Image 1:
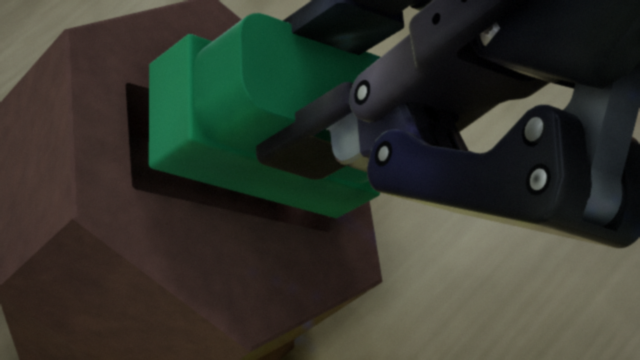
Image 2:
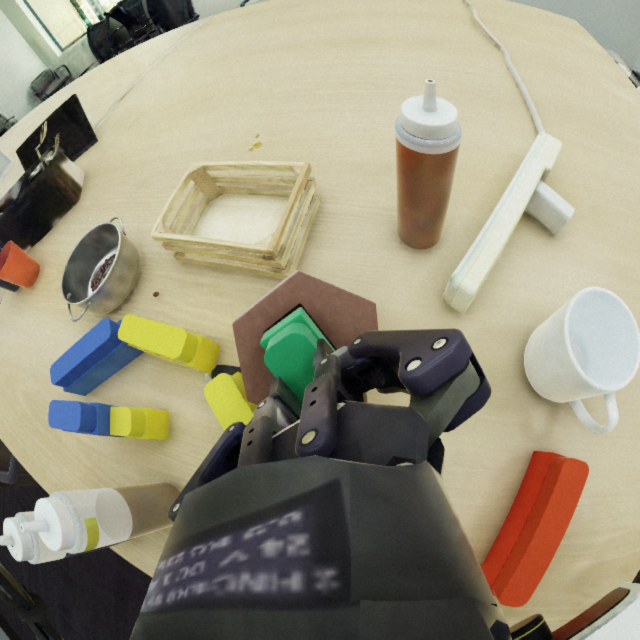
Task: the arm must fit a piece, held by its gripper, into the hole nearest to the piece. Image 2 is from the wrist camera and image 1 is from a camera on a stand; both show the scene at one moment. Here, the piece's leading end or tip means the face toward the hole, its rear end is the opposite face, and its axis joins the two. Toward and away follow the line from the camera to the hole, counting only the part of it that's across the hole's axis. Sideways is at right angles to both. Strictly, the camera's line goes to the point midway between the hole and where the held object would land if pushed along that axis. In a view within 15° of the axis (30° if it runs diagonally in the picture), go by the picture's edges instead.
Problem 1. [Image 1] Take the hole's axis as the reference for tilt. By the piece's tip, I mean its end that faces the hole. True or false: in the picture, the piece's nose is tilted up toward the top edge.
True
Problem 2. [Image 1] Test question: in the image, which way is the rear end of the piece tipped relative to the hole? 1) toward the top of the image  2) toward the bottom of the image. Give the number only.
2
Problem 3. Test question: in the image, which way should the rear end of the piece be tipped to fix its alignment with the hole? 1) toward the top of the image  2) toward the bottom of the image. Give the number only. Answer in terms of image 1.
1
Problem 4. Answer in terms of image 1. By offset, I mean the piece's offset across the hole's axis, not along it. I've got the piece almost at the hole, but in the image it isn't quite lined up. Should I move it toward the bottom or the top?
bottom
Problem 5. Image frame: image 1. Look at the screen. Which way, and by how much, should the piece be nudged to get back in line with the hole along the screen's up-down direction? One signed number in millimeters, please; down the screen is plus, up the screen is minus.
+0.6 mm
